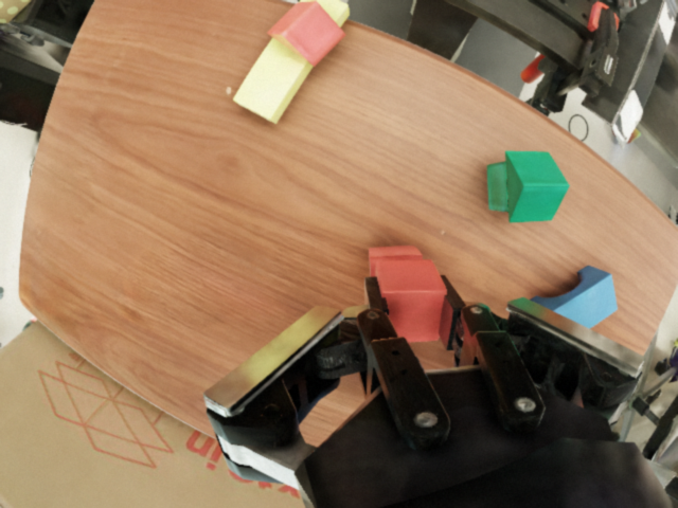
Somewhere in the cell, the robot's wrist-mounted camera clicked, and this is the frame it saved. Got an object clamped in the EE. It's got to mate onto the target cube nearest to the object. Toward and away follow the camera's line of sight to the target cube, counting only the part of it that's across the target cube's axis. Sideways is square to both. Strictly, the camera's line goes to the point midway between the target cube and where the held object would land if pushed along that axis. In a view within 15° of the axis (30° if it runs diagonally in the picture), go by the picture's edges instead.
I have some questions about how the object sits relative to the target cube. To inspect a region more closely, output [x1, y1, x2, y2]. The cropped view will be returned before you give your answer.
[320, 200, 440, 320]
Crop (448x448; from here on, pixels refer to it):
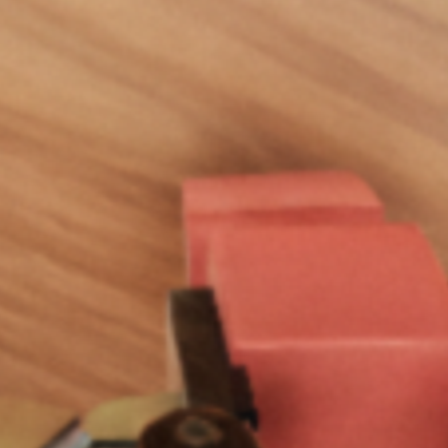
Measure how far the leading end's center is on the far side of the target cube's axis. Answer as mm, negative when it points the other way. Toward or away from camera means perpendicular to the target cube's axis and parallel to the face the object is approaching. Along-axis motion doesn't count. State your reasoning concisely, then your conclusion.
Leading end at (308, 314), target cube at (290, 307)
Gap along the axis ≈ 6.9 mm
Pushed straight on, it lands at (302, 301)
Its miss has a component of 0.4 px nearer to the camera
Scale that way ≈ 6.59 px/mm
Offset = 0.4 / 6.59 = 0.1 mm
Answer: -0.1
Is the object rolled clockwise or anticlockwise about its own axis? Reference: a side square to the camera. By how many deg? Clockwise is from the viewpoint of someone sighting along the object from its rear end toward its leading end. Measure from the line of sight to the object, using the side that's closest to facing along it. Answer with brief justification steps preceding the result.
Across its leading end, its midline runs from (205, 316) to (408, 311)
Square to the camera, that would run from (209, 345) to (406, 282)
So it's rolled about 19° clockwise
Answer: clockwise, 19°
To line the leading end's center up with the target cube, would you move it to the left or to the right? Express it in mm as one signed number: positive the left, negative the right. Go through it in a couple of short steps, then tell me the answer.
Leading end at (308, 314), target cube at (290, 307)
Gap along the axis ≈ 6.9 mm
Pushed straight on, it lands at (302, 301)
Its miss has a component of 13.9 px to the right
Scale that way ≈ 6.86 px/mm
Offset = 13.9 / 6.86 = 2.0 mm
Answer: 2.0
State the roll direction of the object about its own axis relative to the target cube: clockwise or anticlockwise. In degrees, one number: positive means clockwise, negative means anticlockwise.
4
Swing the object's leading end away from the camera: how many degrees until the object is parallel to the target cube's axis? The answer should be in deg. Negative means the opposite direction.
15
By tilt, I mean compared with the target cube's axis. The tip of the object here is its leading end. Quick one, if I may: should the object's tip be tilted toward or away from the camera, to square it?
Away
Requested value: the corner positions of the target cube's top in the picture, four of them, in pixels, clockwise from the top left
(185, 213), (384, 200), (388, 396), (196, 409)
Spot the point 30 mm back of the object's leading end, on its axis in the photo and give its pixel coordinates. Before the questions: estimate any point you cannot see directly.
(346, 440)
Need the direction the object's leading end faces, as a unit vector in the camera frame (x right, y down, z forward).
[0.00, -0.43, 0.90]
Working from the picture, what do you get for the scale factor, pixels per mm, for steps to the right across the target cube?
6.9
